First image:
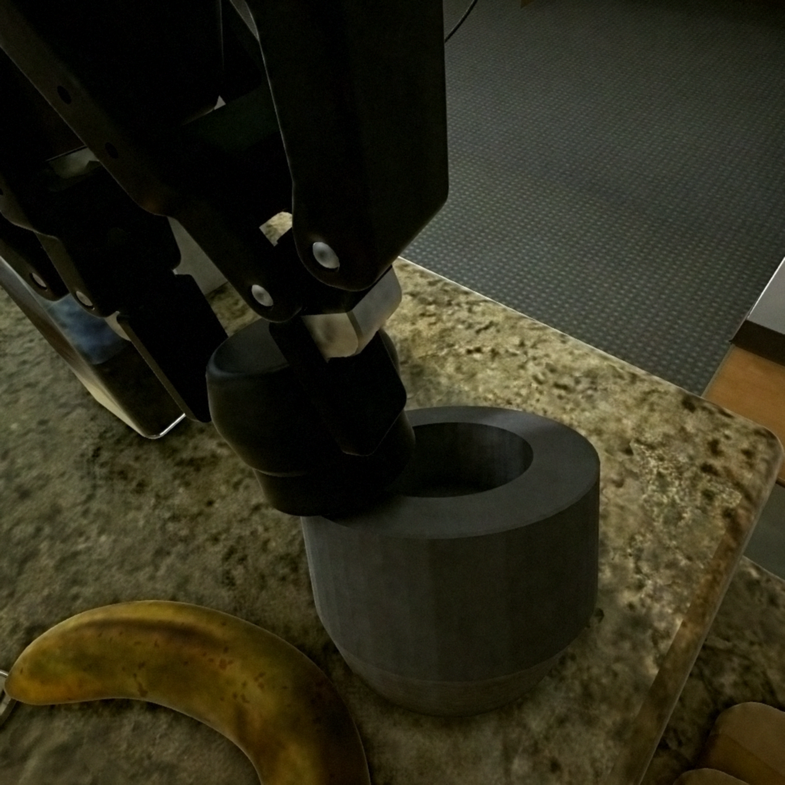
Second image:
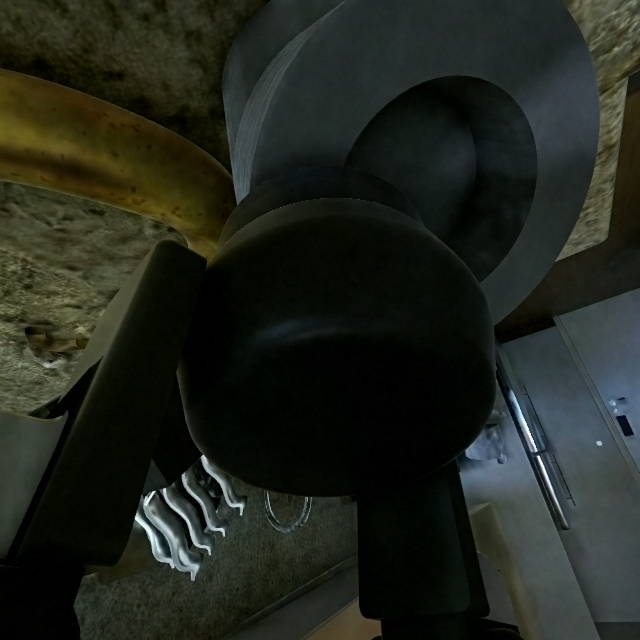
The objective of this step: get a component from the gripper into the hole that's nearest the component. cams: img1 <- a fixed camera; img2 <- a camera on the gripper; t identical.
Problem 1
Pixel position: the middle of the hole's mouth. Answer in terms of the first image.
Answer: [442, 454]
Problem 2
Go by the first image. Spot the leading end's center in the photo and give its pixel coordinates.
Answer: [338, 458]
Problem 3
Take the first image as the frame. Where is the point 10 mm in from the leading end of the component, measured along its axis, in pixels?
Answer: [326, 431]
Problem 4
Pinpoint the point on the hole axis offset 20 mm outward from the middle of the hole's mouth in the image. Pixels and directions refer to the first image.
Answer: [438, 395]
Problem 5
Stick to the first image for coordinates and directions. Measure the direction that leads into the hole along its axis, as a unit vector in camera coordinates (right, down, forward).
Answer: [0.10, 0.95, 0.30]
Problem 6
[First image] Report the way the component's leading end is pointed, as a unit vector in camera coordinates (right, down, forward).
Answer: [0.28, 0.82, 0.49]
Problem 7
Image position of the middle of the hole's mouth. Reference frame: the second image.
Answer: [439, 209]
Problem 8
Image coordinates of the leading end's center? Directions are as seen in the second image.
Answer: [323, 271]
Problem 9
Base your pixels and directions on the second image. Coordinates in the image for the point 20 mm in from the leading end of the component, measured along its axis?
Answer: [330, 330]
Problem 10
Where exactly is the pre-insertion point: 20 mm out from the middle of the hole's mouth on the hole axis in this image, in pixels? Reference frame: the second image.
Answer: [491, 231]
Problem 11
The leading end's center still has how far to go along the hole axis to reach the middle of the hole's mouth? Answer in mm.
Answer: 7.6 mm
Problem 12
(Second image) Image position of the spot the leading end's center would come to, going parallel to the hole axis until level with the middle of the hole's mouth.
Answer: [314, 259]
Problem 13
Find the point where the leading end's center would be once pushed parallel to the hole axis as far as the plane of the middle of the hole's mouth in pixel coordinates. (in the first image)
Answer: [341, 481]
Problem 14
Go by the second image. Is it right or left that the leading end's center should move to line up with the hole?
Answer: Right
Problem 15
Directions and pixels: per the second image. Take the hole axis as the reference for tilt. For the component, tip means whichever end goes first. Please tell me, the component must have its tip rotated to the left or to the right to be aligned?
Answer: To the left.
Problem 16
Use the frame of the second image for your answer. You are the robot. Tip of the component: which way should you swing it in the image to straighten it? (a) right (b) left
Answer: b
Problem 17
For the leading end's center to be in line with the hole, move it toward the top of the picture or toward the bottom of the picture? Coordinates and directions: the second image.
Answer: Up
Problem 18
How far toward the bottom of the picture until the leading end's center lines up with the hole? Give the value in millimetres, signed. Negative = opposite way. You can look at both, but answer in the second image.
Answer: -10.1
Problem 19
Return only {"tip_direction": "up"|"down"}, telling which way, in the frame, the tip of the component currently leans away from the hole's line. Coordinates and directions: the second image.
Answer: {"tip_direction": "up"}
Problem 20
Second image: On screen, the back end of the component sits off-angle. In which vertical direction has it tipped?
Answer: Down
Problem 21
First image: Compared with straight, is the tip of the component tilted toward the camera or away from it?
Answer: The tip is tilted 13° away from the camera.
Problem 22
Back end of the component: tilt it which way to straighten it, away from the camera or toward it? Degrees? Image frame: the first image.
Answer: Away from the camera, 13°
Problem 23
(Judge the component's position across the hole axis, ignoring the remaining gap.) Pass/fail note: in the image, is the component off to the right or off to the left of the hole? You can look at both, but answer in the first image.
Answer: Off to the left
